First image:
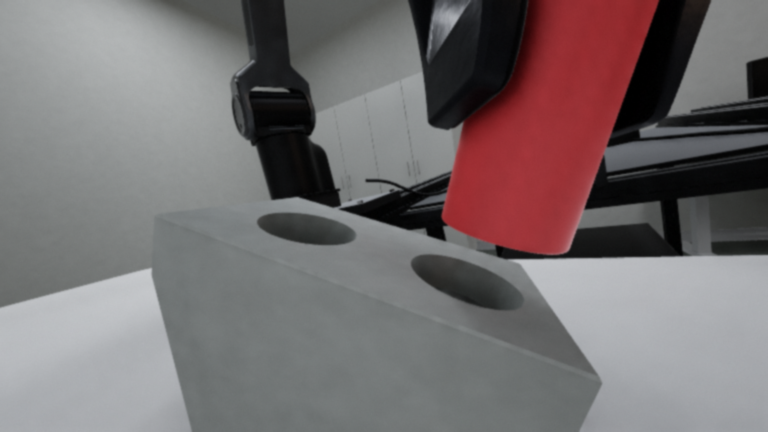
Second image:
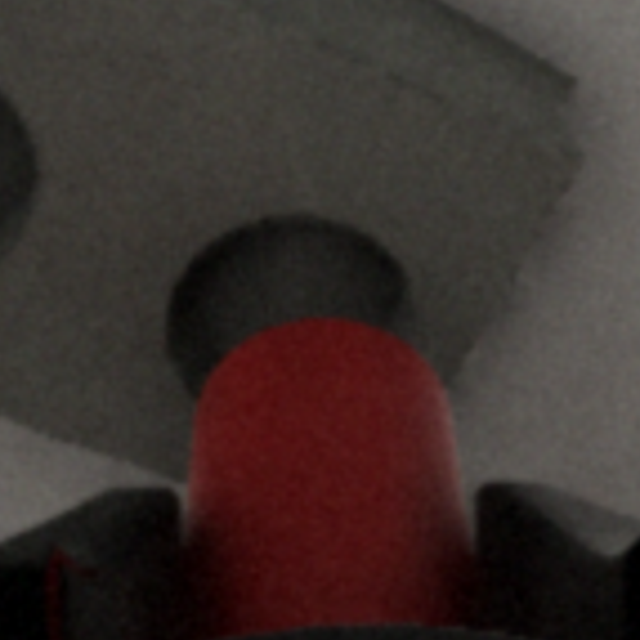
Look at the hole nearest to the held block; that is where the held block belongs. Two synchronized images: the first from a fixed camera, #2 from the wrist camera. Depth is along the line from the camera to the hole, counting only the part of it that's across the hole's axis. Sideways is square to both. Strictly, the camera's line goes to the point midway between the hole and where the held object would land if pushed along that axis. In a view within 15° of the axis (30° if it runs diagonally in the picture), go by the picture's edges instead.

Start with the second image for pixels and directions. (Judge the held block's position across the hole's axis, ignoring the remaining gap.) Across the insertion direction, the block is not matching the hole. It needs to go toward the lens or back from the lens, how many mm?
Toward the lens, 4 mm.
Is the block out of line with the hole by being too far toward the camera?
No
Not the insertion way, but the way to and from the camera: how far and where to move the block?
4 mm closer to the camera
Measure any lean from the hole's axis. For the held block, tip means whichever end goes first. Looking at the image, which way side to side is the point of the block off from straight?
Right
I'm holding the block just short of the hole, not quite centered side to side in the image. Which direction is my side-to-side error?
Rightward.
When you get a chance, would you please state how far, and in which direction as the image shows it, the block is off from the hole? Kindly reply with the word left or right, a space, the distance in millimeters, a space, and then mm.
right 2 mm
